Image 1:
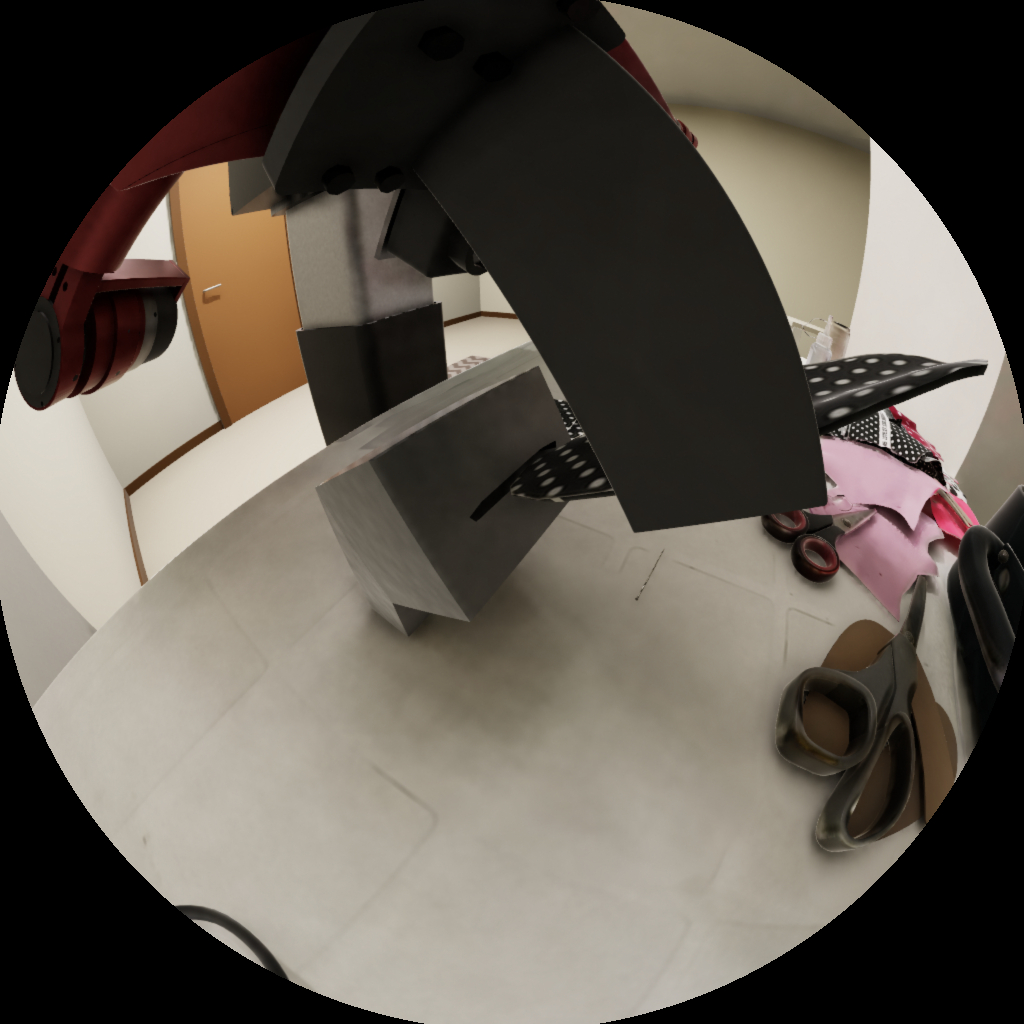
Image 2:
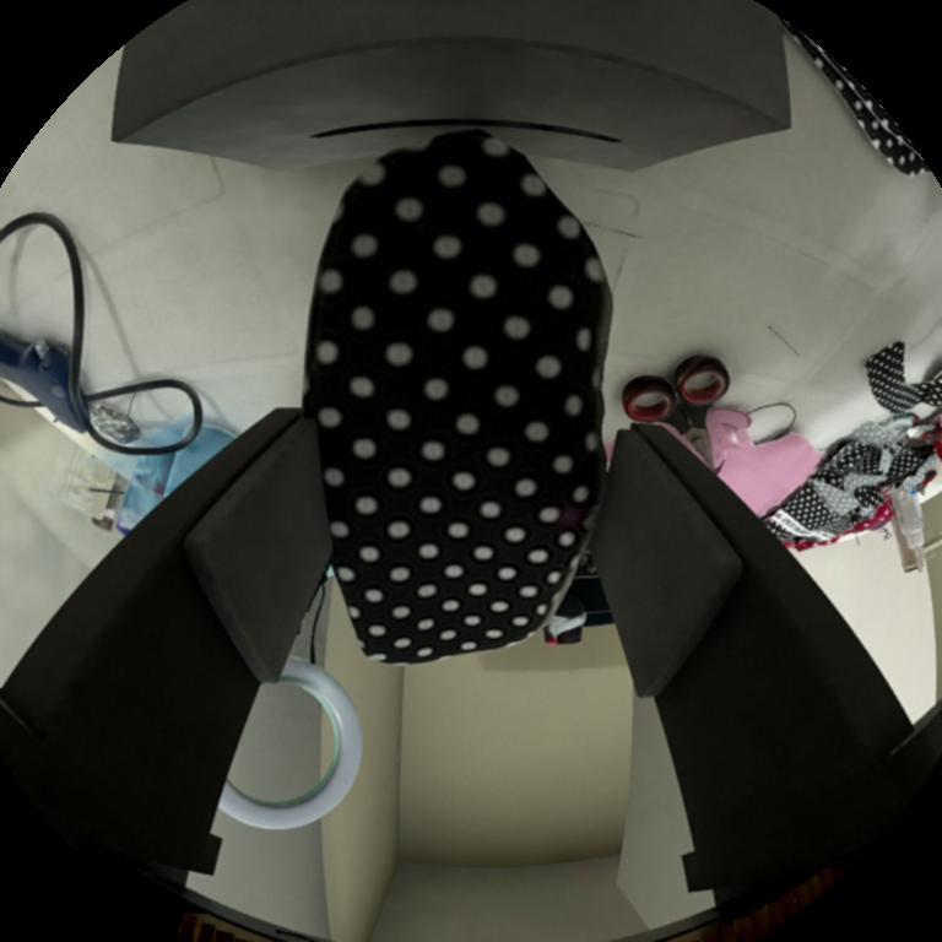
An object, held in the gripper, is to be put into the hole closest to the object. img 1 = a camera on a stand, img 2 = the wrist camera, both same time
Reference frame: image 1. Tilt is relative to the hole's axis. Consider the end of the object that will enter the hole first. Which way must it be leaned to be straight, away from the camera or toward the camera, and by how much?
Toward the camera, 2.2°
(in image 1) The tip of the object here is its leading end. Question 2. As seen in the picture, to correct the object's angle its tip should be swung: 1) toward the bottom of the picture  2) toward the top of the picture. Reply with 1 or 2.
2
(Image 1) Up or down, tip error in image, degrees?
Down 4.8°
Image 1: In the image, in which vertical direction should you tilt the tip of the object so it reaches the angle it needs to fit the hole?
Up
